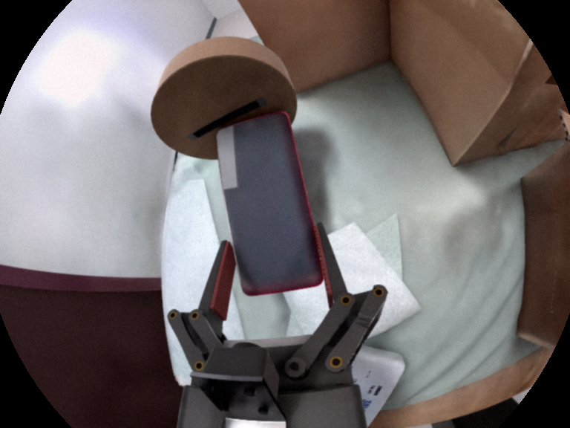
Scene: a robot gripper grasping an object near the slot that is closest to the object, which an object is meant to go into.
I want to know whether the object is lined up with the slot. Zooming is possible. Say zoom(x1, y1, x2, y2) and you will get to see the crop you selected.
zoom(130, 90, 430, 390)
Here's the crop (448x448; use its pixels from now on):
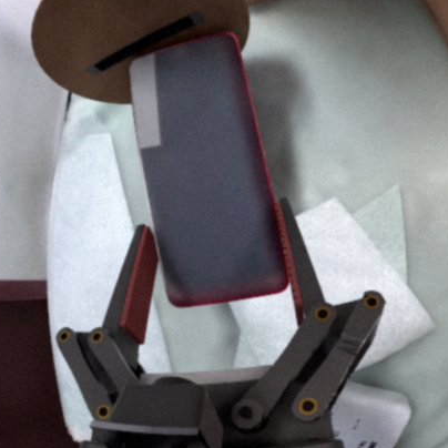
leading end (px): (180, 46)
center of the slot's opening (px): (140, 44)
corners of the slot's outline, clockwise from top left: (93, 65), (188, 15), (195, 24), (101, 71)
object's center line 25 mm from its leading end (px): (186, 78)
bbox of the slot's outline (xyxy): [93, 15, 195, 71]
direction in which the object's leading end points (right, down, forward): [-0.20, -0.98, 0.07]
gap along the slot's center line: 3.8 mm
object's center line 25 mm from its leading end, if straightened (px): (184, 74)
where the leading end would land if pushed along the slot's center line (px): (180, 42)
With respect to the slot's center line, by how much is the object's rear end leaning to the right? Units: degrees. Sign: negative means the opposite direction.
2
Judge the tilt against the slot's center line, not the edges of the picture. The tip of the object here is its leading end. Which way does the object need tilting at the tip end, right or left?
Right
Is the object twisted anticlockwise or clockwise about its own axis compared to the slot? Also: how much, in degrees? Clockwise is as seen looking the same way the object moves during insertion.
11° clockwise
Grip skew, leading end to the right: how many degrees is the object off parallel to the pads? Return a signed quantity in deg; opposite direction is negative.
-1
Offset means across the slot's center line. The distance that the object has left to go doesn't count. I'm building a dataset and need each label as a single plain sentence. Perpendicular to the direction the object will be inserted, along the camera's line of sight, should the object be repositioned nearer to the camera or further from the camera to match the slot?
It should be repositioned nearer to the camera.
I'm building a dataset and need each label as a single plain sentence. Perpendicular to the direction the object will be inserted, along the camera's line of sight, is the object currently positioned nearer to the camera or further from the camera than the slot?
It is positioned further from the camera.
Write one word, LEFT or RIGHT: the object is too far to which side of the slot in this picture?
RIGHT
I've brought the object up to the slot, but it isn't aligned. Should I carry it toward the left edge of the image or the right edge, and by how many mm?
The left edge, 27.0 mm
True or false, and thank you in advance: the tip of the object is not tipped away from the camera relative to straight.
True
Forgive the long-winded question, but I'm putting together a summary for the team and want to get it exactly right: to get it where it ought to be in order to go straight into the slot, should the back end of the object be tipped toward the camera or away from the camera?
Toward
